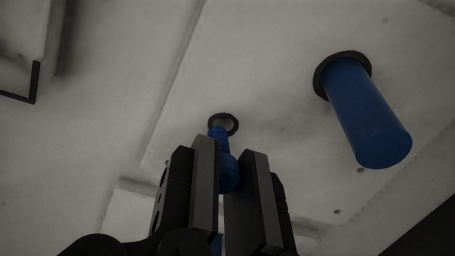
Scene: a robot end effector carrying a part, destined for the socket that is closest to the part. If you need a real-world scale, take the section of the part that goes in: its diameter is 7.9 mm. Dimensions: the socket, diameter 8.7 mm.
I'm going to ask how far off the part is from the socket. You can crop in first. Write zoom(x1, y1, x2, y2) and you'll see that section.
zoom(170, 100, 290, 220)
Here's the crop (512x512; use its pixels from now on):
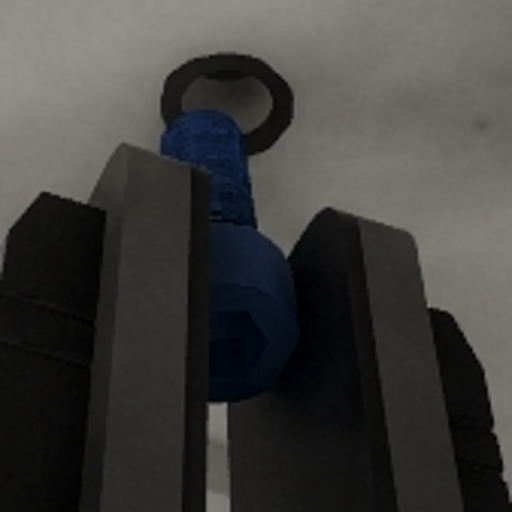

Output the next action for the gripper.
Tilt the part's back end 3 degrees left and 5 degrees to the far side, pivoting on its leading end. Move the part 2.4 mm right. Then push it straight in.
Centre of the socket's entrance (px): (227, 107)
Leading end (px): (201, 145)
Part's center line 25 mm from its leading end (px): (220, 322)
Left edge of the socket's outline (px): (180, 108)
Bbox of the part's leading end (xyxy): [159, 109, 244, 180]
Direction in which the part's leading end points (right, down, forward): [-0.08, -0.54, 0.84]
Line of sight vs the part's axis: 34 degrees
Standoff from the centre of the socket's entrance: 5.8 mm
